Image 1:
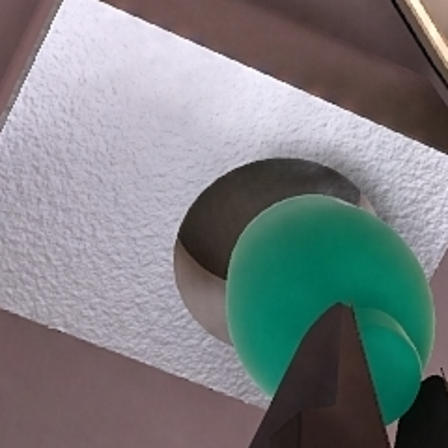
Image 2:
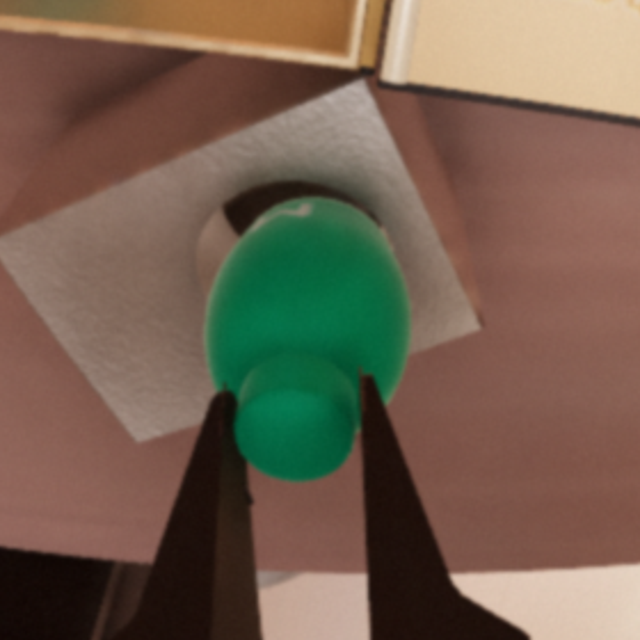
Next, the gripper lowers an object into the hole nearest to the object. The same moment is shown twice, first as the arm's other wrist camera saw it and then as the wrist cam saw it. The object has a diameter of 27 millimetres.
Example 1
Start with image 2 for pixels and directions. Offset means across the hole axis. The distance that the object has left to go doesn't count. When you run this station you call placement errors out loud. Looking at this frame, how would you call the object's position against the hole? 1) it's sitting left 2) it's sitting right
2
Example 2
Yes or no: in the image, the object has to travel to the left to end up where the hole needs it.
Yes
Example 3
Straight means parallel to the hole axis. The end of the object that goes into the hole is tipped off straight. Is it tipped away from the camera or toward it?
away
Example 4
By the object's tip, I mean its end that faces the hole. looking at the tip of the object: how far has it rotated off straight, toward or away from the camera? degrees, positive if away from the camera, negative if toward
+5.7°
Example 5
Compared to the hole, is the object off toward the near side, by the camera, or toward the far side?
Toward the near side, 2.5 mm.
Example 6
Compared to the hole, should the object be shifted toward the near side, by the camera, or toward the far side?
Toward the far side, 2.5 mm.
